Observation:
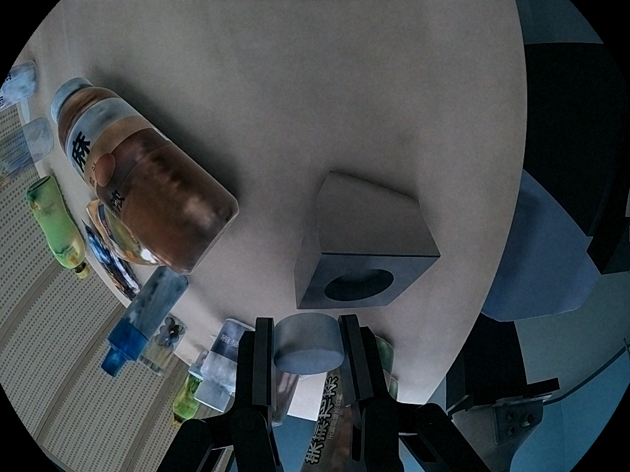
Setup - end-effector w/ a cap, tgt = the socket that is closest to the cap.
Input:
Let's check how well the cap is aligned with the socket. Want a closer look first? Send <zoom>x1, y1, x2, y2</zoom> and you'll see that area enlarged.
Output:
<zoom>170, 190, 440, 460</zoom>
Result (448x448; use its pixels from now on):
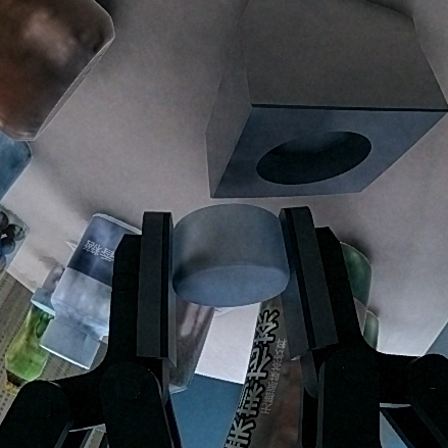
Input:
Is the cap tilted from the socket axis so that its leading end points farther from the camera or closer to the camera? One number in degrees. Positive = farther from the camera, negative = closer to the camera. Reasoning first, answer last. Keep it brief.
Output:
If it were straight, the cap would be seen about 74° from end-on
It's seen about 59° from end-on
Its rear end leans 74 - 59 = 15° closer to the camera, so its leading end points farther from the camera
Answer: +15
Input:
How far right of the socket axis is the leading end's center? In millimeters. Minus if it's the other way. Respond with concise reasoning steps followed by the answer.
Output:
Leading end at [227, 232], socket at [314, 161]
Gap along the axis ≈ 16.4 mm
Pushed straight in, it lands at [222, 178]
Its miss has a component of 94.4 px left
Scale that way ≈ 3.51 px/mm
Offset = 94.4 / 3.51 = 26.9 mm
Answer: -26.9
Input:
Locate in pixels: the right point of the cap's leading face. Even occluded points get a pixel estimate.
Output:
[281, 223]
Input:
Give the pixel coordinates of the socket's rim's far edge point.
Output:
[312, 182]
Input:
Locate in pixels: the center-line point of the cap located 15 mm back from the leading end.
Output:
[231, 281]
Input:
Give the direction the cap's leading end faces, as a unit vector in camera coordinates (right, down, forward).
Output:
[-0.09, -0.60, 0.80]
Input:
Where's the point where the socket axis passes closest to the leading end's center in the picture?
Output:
[326, 215]
